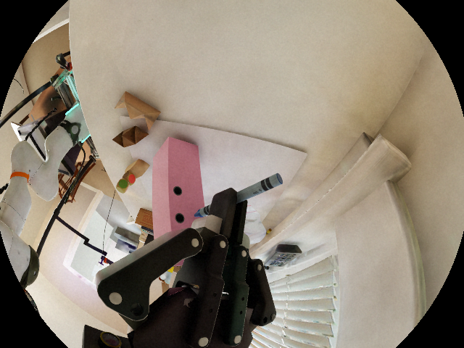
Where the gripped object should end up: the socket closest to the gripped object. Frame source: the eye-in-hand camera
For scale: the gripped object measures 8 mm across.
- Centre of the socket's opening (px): [179, 218]
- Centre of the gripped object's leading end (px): [194, 215]
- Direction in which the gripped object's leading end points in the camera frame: [-0.74, 0.41, 0.54]
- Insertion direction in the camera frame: [-0.69, 0.40, 0.60]
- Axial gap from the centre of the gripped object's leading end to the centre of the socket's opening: 18.6 mm
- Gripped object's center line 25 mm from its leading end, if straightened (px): [210, 209]
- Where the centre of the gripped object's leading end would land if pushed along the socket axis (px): [185, 219]
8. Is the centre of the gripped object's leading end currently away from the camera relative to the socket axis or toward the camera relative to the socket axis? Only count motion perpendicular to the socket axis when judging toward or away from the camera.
Away
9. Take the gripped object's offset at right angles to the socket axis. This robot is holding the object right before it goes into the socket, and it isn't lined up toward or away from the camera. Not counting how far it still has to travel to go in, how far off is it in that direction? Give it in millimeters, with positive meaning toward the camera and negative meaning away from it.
-6.0 mm
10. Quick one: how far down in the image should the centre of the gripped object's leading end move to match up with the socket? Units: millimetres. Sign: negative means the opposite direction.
-3.7
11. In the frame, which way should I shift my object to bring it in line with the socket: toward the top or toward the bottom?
top
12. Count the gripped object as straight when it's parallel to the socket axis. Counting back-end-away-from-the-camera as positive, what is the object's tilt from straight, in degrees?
5 degrees
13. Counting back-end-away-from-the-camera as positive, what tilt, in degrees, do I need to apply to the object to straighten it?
-5 degrees
